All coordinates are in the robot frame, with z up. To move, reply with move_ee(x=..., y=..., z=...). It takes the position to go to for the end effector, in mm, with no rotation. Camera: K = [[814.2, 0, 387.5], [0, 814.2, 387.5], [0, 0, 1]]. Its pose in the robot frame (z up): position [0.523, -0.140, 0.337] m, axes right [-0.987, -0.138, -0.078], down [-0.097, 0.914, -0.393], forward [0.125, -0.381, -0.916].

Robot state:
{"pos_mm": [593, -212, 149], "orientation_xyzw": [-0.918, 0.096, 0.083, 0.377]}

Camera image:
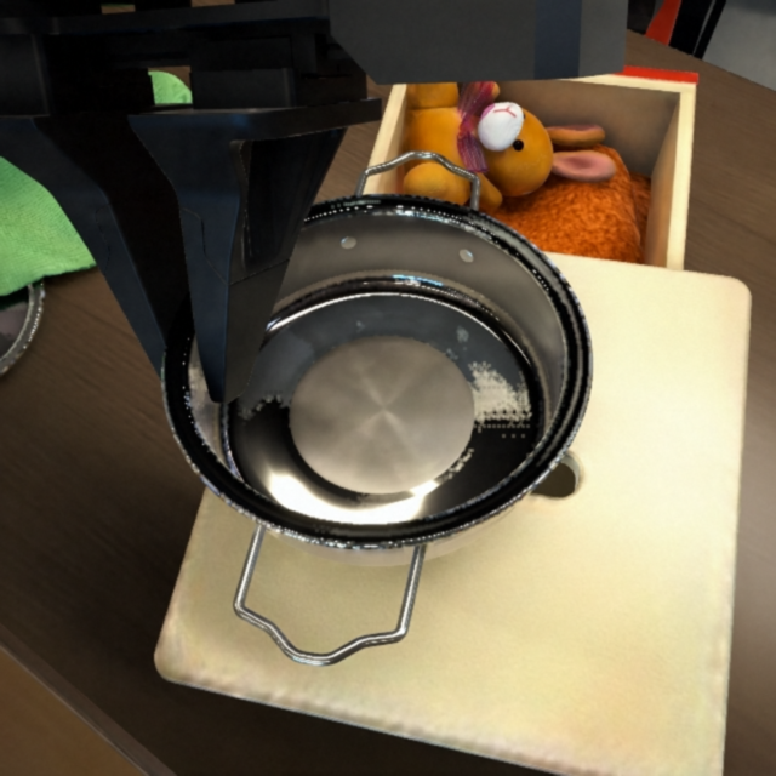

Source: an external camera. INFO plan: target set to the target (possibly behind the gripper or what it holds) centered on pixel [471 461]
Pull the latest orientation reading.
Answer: [-0.918, 0.096, 0.083, 0.377]

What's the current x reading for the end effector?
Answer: 593 mm

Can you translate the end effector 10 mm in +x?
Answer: move_ee(x=603, y=-212, z=149)

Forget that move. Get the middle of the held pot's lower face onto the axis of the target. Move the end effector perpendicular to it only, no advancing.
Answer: move_ee(x=569, y=-209, z=149)
